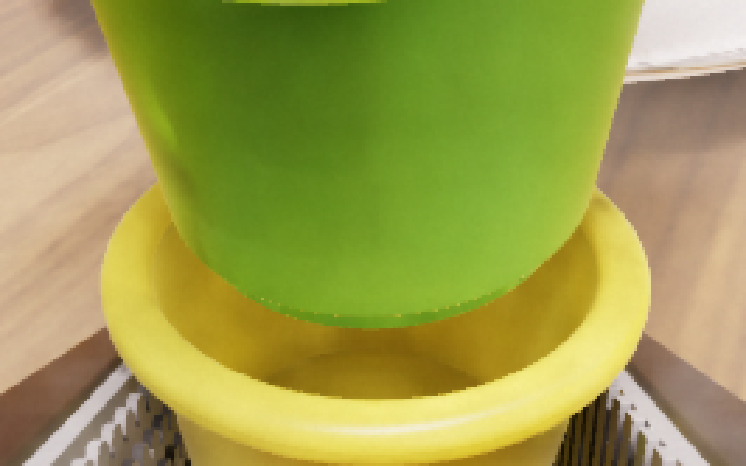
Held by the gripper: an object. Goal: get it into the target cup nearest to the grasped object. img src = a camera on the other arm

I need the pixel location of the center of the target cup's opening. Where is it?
[374, 239]
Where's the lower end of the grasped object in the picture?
[379, 193]
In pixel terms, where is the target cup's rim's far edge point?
[376, 130]
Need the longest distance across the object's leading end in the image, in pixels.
377 px
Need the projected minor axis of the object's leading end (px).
242 px
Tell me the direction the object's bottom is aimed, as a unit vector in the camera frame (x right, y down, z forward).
[0.06, 0.58, 0.81]
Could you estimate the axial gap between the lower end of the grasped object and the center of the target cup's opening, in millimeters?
4.7 mm
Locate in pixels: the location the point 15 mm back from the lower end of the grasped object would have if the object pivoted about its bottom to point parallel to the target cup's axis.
[382, 32]
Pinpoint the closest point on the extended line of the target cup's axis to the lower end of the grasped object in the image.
[375, 197]
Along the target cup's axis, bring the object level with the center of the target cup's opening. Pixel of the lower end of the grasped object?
[378, 235]
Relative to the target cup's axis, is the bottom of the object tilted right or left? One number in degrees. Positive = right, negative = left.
3
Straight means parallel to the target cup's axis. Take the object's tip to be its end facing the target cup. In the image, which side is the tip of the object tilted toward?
Right
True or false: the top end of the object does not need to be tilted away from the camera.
False
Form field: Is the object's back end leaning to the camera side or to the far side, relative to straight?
The back end leans 8° to the camera side.
